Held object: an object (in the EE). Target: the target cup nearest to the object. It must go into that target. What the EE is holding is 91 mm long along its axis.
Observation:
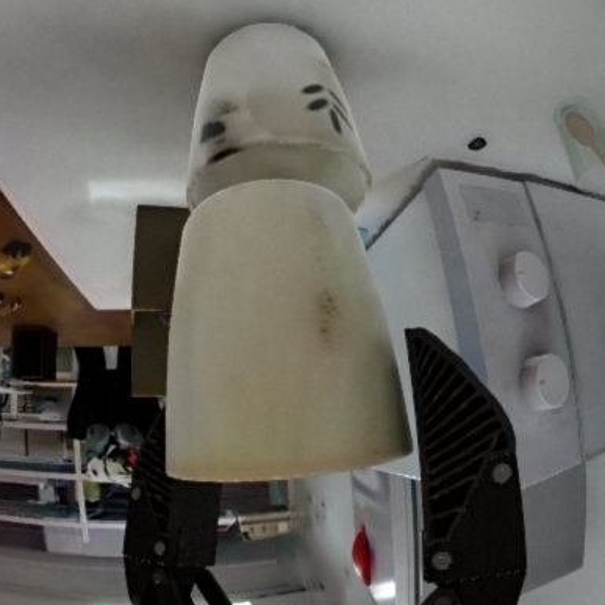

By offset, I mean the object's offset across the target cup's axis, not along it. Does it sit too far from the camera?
No.

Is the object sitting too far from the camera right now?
No

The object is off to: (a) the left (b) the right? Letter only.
a

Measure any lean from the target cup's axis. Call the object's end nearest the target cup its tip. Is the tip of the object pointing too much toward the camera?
No

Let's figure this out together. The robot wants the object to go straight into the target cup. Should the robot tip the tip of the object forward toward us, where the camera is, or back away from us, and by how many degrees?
Forward toward us, 4 degrees.
